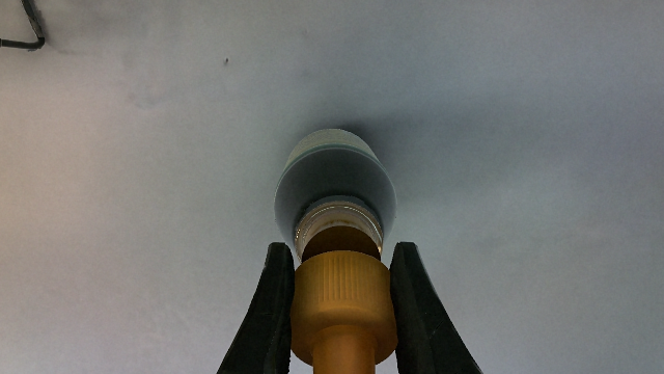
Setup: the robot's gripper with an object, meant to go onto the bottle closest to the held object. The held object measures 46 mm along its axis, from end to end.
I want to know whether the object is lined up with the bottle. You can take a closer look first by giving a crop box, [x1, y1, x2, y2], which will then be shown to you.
[240, 104, 510, 374]
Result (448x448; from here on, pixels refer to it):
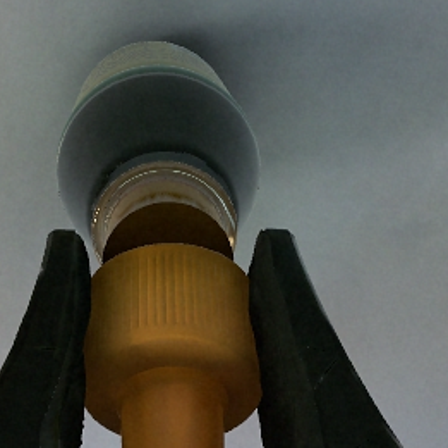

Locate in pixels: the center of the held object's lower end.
(169, 301)

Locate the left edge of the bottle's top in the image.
(101, 272)

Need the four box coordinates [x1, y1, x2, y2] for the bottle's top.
[101, 201, 234, 327]

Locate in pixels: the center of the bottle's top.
(168, 265)

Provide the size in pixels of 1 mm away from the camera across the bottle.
5.0

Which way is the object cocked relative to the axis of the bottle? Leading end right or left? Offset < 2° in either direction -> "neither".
Right

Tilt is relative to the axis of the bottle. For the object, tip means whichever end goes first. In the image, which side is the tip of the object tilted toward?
Right

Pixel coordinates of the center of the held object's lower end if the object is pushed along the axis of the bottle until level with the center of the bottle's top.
(167, 281)

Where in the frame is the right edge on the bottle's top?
(234, 259)

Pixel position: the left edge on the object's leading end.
(83, 306)

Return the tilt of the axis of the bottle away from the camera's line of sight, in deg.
22

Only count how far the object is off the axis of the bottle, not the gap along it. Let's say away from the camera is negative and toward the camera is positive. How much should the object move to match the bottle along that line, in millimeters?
+3.2 mm

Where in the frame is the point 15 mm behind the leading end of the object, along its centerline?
(171, 373)

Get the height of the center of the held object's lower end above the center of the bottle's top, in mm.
9.2

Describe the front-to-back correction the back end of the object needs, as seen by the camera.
Leaning toward the camera

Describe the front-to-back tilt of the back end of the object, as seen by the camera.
Leaning away from the camera

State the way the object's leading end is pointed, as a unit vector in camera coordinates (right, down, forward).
[-0.01, -0.62, 0.78]
